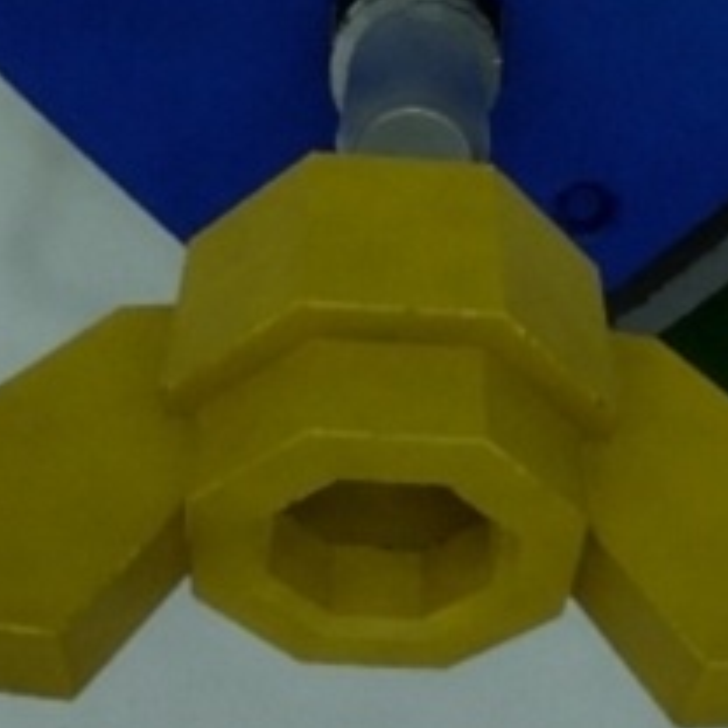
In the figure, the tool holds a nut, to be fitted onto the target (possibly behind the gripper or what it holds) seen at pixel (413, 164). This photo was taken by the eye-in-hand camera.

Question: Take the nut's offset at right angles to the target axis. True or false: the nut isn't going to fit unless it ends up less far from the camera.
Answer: True

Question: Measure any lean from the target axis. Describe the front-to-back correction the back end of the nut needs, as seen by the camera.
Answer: Leaning toward the camera

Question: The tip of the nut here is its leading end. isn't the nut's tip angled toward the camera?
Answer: yes

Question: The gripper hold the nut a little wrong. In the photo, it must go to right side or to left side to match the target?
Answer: Right side

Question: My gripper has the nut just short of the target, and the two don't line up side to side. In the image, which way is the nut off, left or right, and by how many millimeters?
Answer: Left, 1.8 mm

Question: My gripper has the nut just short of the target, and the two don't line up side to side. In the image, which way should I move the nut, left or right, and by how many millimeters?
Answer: Right, 1.8 mm
